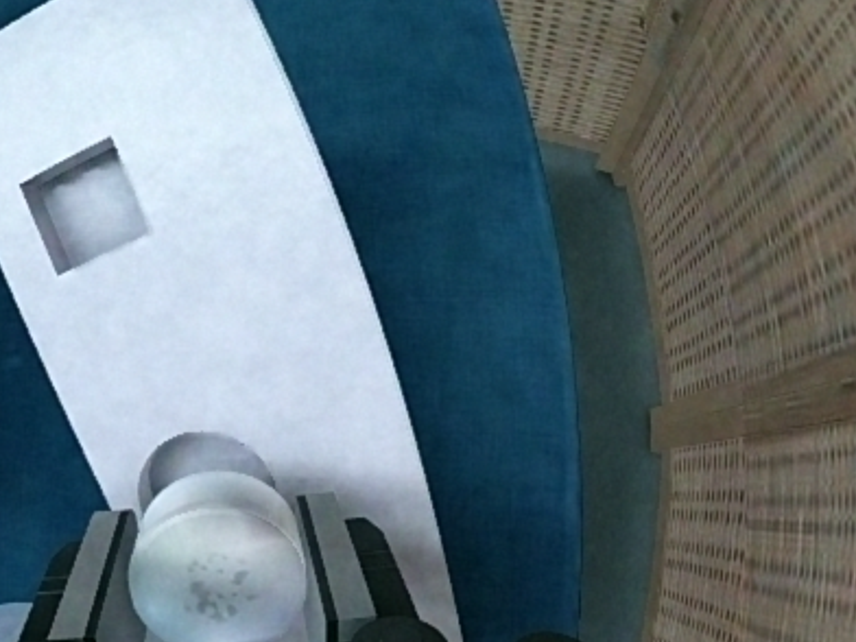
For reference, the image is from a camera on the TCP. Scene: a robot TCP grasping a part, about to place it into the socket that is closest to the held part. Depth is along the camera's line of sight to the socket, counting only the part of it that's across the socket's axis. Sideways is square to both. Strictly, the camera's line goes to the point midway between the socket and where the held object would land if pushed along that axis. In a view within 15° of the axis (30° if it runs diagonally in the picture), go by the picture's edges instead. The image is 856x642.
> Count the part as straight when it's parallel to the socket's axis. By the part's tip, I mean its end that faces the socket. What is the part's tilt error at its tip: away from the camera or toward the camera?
The tip is off by 4° away from the camera.
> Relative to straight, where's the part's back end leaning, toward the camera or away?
It's leaning toward the camera.
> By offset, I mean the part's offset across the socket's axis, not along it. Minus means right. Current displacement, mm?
-6.2 mm
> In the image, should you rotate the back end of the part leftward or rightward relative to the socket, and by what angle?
Leftward, 9°
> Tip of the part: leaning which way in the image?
Left
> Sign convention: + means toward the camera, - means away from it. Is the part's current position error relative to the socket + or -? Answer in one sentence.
The error is +.
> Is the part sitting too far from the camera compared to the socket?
No
